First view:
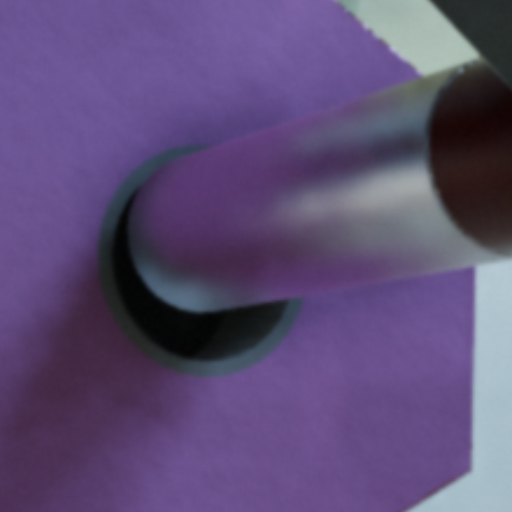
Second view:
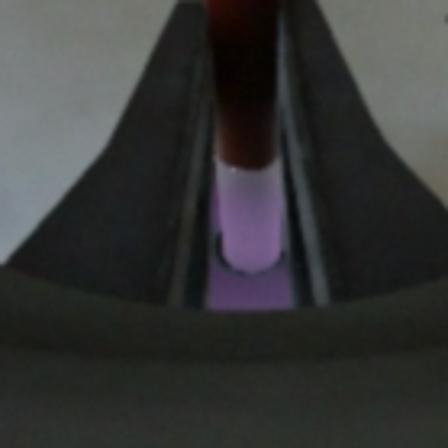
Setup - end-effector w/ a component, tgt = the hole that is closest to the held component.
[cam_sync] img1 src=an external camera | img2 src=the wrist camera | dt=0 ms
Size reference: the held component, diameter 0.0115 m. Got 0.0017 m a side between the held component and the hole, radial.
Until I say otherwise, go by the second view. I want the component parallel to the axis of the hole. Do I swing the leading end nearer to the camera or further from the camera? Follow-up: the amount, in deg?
further, 1 deg
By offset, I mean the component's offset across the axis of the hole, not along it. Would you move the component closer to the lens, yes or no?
No
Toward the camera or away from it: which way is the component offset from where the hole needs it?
Toward
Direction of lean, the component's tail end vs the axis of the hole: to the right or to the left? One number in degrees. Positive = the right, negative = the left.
1
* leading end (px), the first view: (196, 234)
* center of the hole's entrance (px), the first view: (206, 259)
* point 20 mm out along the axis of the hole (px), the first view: (339, 224)
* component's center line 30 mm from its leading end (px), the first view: (408, 181)
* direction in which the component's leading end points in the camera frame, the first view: [-0.52, 0.18, 0.84]
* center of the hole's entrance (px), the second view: (250, 244)
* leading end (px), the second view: (251, 251)
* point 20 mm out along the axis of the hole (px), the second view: (248, 199)
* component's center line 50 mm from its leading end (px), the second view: (247, 114)
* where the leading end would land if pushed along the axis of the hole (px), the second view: (251, 251)
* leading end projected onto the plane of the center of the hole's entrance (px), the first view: (195, 234)
